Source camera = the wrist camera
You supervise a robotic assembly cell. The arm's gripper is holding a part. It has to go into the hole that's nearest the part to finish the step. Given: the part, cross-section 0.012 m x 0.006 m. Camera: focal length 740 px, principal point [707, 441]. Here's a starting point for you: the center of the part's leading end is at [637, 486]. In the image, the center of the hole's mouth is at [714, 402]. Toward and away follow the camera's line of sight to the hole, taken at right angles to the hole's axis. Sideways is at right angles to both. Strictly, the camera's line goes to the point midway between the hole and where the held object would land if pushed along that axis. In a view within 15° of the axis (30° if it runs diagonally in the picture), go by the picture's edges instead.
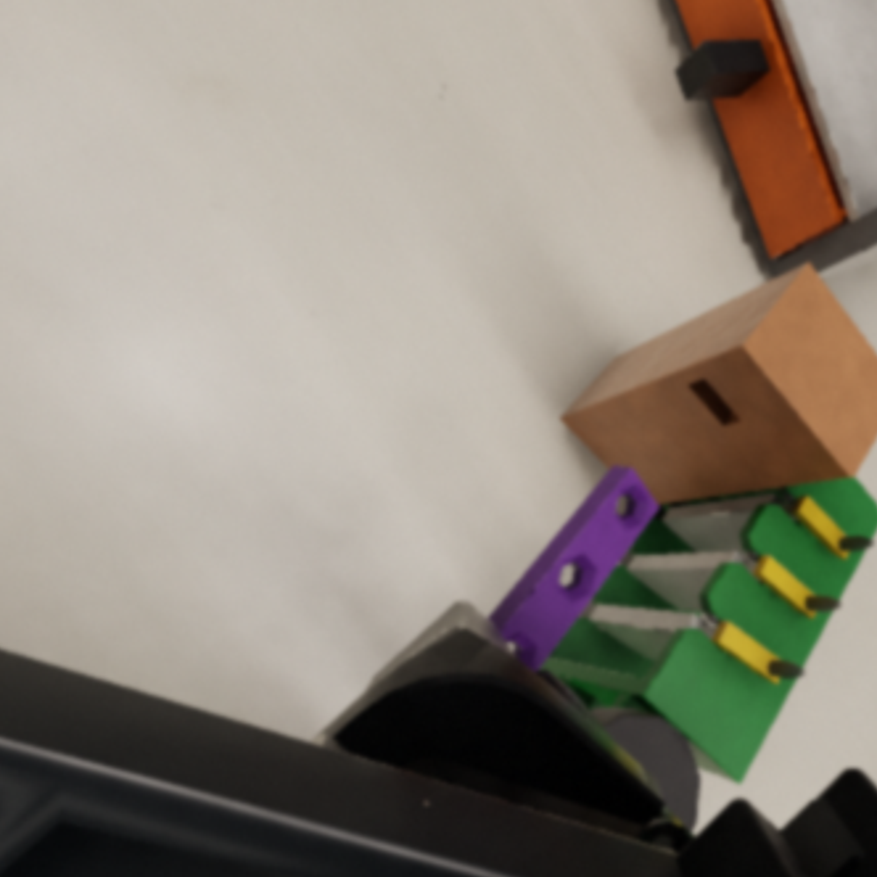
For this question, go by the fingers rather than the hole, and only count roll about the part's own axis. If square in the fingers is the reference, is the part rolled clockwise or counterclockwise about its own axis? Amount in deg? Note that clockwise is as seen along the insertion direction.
Clockwise, 15.3°
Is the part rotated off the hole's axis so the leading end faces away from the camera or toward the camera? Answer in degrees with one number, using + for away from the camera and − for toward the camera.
1.1
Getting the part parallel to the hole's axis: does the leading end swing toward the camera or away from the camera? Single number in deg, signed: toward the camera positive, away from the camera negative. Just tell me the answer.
1.1
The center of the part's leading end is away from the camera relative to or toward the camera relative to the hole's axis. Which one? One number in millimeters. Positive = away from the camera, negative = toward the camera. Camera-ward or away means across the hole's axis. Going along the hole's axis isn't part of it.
4
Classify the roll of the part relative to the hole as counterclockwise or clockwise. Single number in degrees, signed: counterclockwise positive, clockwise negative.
-16.8
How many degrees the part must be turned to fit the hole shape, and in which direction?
16.8° counterclockwise
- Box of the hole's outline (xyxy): [687, 378, 741, 425]
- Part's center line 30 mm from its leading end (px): [545, 602]
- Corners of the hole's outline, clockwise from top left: [687, 384], [704, 378], [741, 421], [723, 425]
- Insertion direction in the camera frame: [0.52, -0.69, 0.50]
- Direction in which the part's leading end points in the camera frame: [0.51, -0.69, 0.51]
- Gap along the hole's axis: 25 mm
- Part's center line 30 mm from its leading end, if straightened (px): [545, 603]
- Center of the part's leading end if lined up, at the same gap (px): [650, 485]
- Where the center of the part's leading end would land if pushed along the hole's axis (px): [700, 404]
